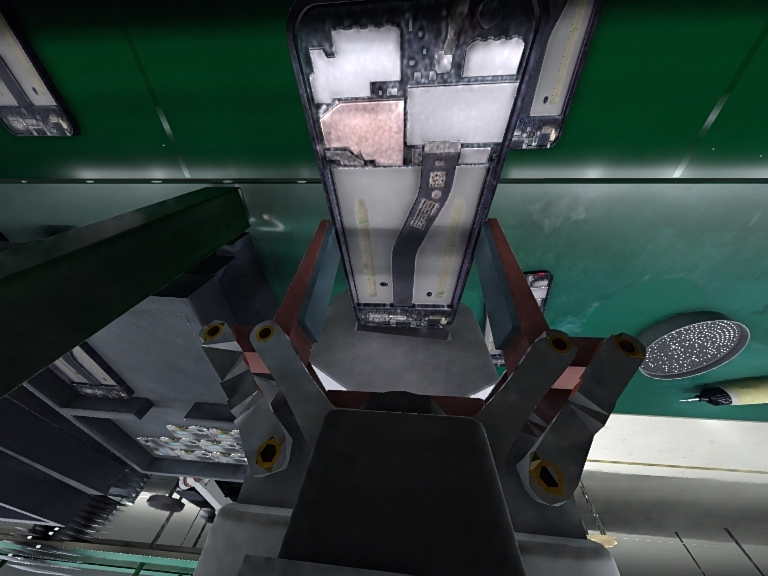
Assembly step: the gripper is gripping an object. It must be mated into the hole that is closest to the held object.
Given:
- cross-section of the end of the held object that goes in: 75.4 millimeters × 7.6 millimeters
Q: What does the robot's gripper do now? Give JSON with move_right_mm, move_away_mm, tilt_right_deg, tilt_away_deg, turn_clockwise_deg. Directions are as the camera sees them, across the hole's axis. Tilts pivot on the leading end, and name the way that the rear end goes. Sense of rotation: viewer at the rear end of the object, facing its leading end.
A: {"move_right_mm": 0.3, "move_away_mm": -0.2, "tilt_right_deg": 4, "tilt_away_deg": 16, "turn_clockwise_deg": 1}
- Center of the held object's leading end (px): (403,323)
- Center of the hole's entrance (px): (403,330)
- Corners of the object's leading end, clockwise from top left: (364,318), (444,320), (445,328), (363,326)
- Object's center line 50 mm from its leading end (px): (405,281)
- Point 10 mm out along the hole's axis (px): (404,321)
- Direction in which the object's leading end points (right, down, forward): [0.05, 0.65, 0.76]
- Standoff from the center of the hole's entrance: 0.8 cm
